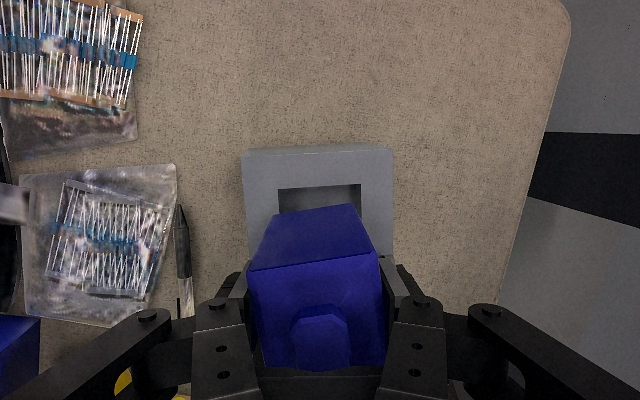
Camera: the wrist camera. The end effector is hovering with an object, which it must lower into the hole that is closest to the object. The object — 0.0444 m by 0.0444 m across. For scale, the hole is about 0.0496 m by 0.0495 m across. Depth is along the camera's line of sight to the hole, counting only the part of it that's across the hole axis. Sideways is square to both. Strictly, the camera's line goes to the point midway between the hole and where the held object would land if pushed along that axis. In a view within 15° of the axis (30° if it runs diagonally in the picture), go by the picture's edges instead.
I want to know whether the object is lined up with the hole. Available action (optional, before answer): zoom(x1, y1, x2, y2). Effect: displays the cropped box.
zoom(140, 80, 450, 390)
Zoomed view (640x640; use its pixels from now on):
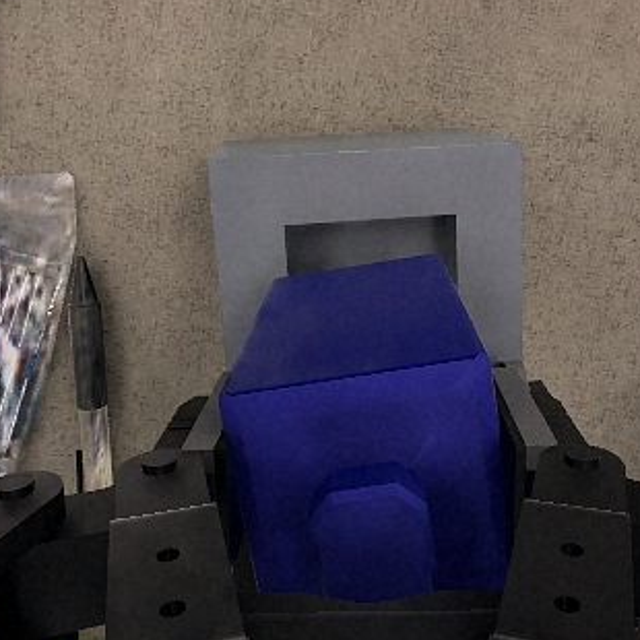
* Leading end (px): x=369, y=345
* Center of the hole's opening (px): x=375, y=302
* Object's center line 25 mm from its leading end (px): x=370, y=380
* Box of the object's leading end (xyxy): [270, 251, 463, 435]
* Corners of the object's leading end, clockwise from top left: x=270, y=278, x=440, y=251, x=463, y=410, x=301, y=435
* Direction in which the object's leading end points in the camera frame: [-0.01, -0.20, 0.98]
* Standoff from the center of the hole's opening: 20.7 mm
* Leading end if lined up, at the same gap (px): x=384, y=324
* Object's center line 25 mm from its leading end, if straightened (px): x=381, y=380
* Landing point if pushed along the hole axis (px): x=360, y=322
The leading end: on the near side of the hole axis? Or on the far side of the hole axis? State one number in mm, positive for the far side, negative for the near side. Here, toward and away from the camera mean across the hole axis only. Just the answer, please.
3.8
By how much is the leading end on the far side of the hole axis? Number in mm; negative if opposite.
3.8
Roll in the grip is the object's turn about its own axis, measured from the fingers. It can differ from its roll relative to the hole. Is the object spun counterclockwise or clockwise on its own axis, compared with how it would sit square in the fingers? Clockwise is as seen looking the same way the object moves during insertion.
Counterclockwise
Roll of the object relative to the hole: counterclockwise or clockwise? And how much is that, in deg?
6° counterclockwise
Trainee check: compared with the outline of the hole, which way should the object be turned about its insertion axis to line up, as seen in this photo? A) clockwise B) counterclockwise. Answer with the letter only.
A
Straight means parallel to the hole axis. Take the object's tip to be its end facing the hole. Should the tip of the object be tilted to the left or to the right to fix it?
The tip should be tilted to the left.
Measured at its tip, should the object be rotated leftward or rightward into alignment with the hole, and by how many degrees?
Leftward, 6°
